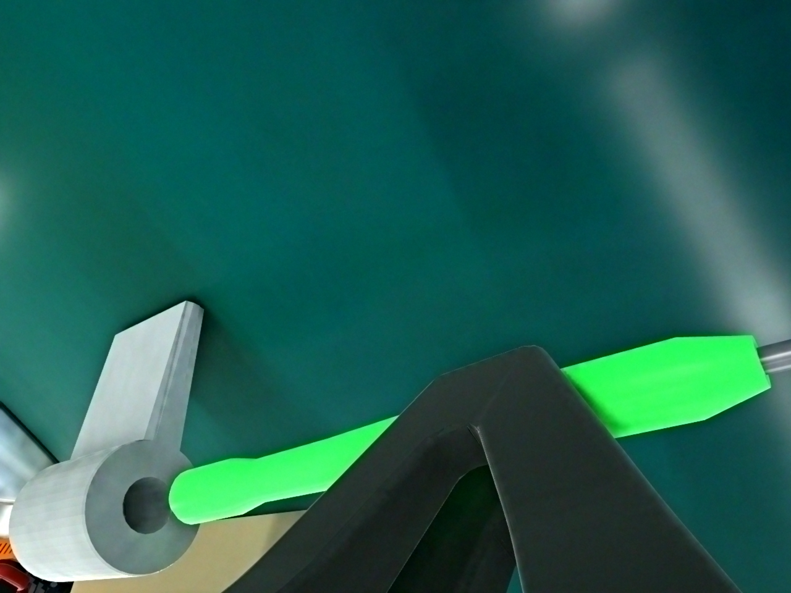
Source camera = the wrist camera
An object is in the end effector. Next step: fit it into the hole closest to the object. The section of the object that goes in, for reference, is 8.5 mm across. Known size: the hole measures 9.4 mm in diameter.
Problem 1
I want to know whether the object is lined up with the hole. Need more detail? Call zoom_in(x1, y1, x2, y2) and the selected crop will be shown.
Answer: zoom_in(60, 323, 330, 593)
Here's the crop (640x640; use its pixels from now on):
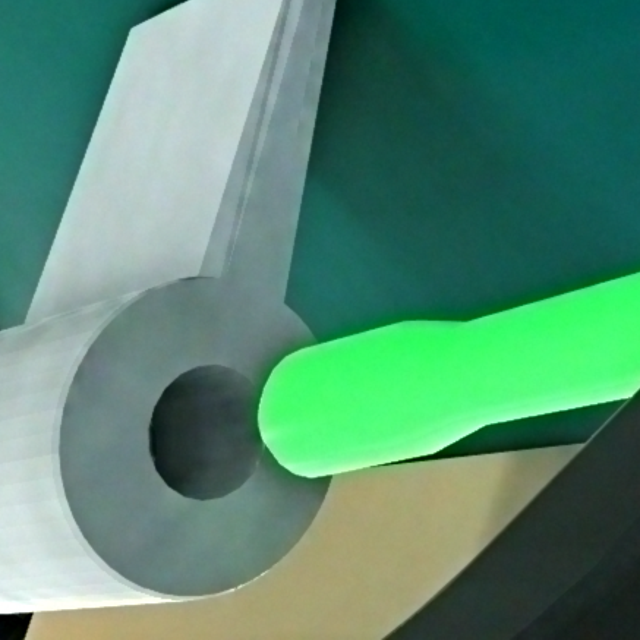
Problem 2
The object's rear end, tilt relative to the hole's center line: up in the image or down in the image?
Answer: up
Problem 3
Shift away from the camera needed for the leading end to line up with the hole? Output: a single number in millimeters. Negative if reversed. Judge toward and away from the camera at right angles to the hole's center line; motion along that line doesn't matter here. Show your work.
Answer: Leading end at [289, 417], hole at [209, 431]
Gap along the axis ≈ 9.3 mm
Pushed straight in, it lands at [216, 430]
Its miss has a component of 6.2 px farther from the camera
Scale that way ≈ 12.74 px/mm
Offset = 6.2 / 12.74 = 0.5 mm
Answer: -0.5
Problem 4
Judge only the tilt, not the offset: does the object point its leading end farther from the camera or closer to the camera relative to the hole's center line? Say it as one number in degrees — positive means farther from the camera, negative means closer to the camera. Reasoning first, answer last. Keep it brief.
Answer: Leading end at [289, 417]
20 mm back along its center line: [491, 369]
If it were straight, that would be at [475, 383]
The difference has a component of 17.8 px farther from the camera
At about 12.6 px/mm, that's 17.8 / 12.6 = 1.4 mm
Its rear end leans asin(1.4 / 20) = 4° that way, so its leading end points closer to the camera
Answer: -4
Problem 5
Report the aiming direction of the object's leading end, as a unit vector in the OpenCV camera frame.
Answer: [-0.80, 0.31, 0.51]
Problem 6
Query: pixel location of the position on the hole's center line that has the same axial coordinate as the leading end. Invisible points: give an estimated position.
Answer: [283, 417]
